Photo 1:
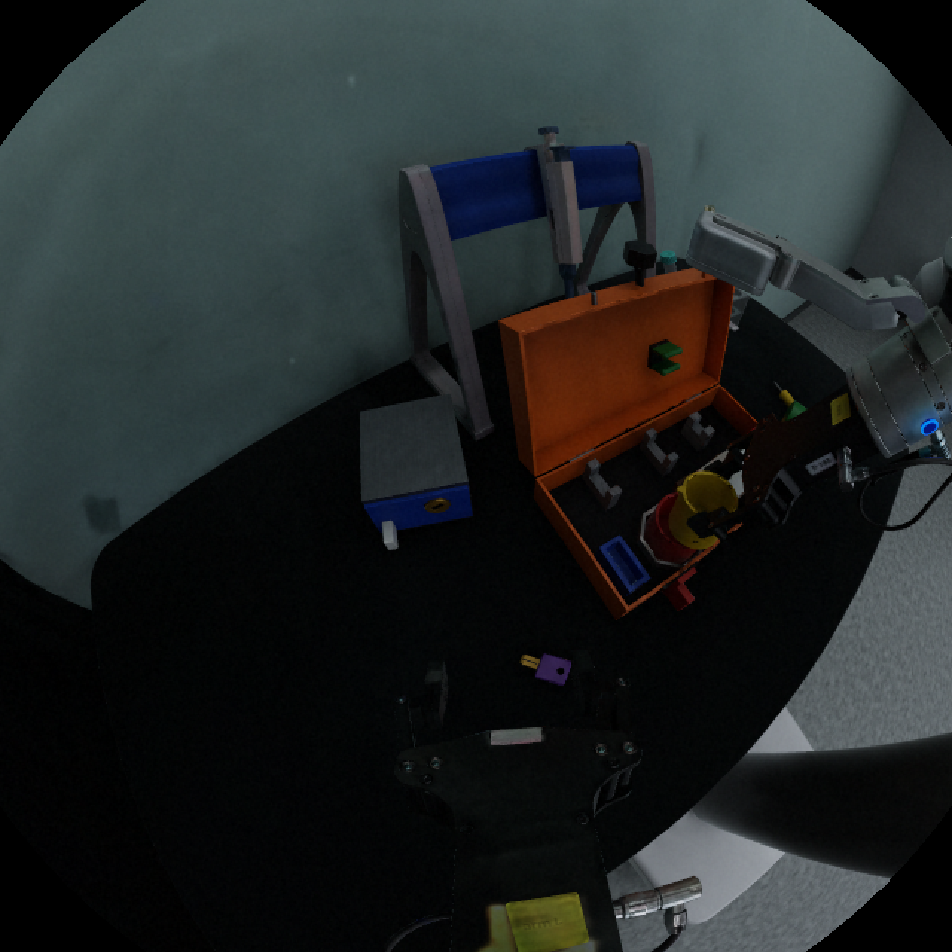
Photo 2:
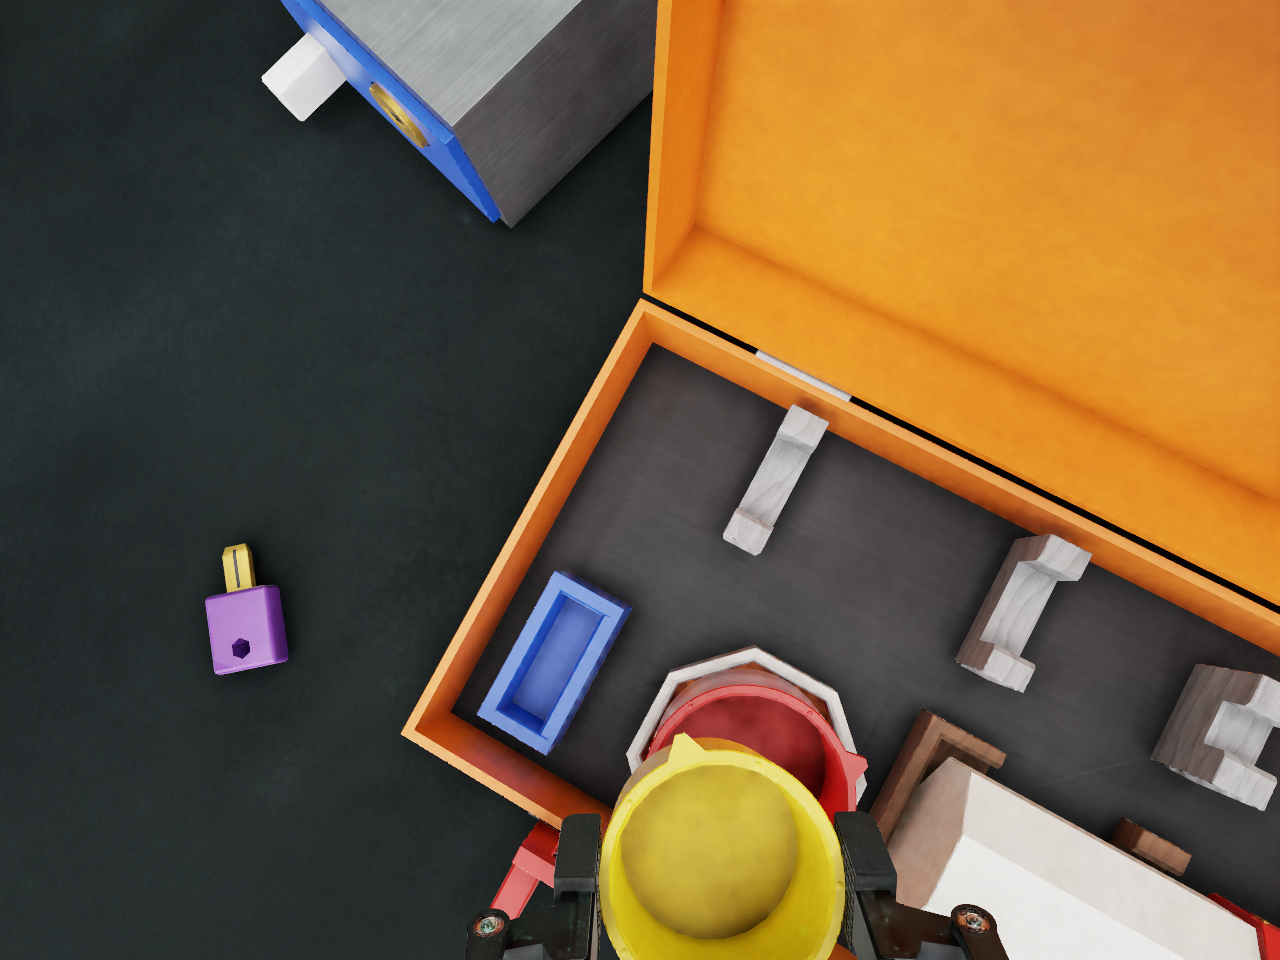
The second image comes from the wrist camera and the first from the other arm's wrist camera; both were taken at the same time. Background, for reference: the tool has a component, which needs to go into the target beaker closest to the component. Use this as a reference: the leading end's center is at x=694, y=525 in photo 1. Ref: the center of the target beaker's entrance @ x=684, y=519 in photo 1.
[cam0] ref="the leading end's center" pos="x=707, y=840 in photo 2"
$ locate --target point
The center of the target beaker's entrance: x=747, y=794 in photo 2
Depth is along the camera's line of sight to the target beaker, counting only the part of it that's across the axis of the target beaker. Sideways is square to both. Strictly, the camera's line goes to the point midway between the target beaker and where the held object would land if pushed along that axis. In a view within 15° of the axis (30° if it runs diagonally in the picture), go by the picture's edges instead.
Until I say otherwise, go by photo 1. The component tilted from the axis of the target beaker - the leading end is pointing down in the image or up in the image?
Down

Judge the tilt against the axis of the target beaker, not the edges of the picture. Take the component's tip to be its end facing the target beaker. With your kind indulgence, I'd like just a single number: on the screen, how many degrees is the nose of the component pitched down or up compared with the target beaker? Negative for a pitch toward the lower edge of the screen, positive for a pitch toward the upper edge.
-8°

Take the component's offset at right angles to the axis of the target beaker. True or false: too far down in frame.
True

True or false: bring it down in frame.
False
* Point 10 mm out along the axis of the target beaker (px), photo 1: x=688, y=514
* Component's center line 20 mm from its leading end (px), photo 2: x=713, y=856
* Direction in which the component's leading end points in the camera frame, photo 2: [0.02, 0.25, 0.97]
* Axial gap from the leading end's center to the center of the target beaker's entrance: 15 mm
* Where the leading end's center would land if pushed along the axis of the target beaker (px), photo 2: x=708, y=822
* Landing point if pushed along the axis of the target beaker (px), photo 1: x=687, y=532
